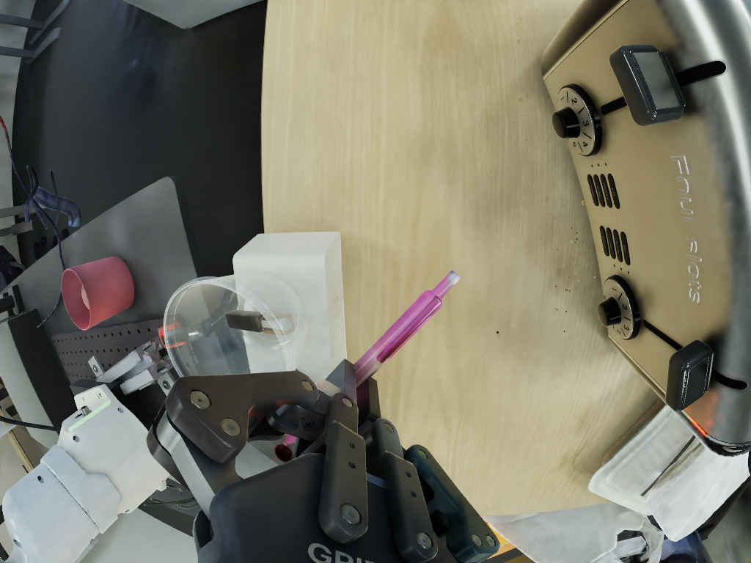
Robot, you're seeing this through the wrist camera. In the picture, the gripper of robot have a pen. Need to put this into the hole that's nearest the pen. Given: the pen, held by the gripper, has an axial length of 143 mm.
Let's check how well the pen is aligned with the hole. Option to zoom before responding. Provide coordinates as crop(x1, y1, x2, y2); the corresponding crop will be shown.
crop(230, 400, 330, 500)
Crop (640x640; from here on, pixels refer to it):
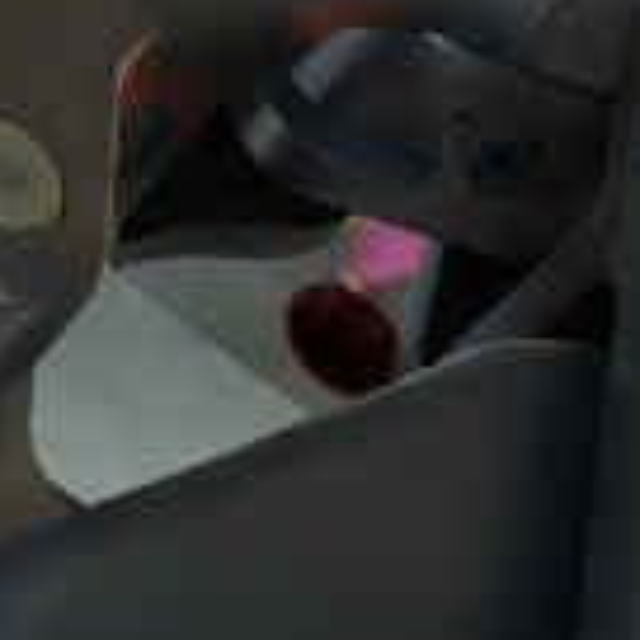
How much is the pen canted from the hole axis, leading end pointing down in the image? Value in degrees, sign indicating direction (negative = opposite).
2
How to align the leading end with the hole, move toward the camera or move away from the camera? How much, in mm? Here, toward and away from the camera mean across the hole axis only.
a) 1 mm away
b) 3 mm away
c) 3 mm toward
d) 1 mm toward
c
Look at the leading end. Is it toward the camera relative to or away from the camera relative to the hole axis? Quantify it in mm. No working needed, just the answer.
Away, 3 mm
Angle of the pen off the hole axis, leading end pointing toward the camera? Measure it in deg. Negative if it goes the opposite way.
5
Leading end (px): (352, 280)
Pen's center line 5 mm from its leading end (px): (378, 256)
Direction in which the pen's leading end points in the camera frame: [-0.65, 0.72, 0.23]
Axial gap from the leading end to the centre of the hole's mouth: 3 mm
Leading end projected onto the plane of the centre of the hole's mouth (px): (335, 294)
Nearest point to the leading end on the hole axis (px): (363, 327)
